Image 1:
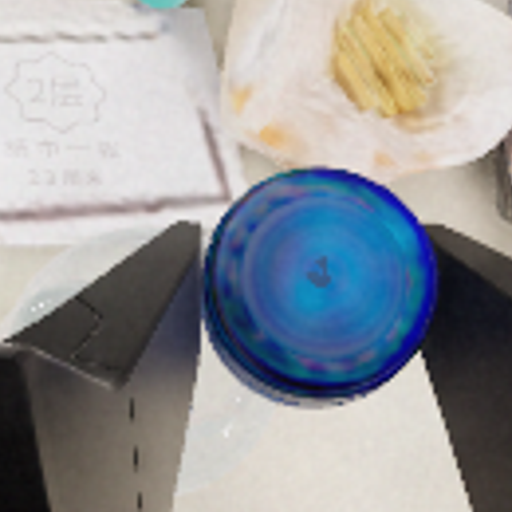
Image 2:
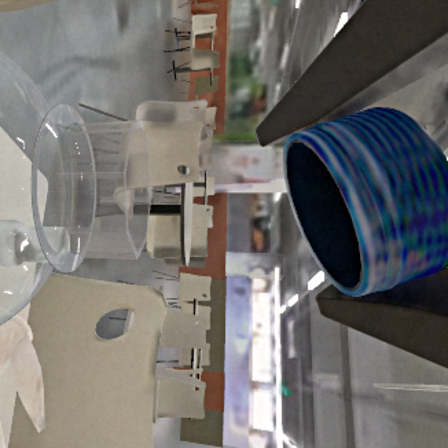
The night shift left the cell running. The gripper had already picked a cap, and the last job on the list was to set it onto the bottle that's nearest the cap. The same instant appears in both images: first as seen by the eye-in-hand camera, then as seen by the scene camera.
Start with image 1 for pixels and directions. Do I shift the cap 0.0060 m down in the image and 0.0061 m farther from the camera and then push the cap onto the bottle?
No. That move goes the wrong way. Swing the cap's rear end 9.2° down in the image and 18.3° farther from the camera, pivoting on its leading end. Move the cap 0.0060 m down in the image and 0.0061 m closer to the camera. Then slide it straight on.
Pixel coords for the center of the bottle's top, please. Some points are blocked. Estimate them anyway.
(205, 353)
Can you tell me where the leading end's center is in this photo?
(310, 300)
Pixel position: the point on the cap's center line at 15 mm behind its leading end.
(324, 276)
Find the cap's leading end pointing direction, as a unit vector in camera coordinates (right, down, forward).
[-0.01, 0.34, 0.94]
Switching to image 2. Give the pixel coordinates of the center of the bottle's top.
(139, 189)
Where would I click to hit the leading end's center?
(317, 215)
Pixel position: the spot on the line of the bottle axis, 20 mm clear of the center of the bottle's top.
(247, 188)
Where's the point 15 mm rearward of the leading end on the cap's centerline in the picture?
(401, 188)
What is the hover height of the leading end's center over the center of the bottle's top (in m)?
0.0330 m
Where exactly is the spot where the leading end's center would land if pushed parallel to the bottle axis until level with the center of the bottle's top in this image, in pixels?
(145, 213)
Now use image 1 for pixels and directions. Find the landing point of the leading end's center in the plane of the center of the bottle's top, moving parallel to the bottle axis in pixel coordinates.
(231, 317)
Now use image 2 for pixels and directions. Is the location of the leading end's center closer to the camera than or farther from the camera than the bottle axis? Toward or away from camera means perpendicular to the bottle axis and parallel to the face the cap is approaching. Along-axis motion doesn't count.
Farther
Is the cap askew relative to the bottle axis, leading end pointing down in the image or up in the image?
Down
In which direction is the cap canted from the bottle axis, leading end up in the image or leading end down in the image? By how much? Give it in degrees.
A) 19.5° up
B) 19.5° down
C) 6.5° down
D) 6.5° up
B
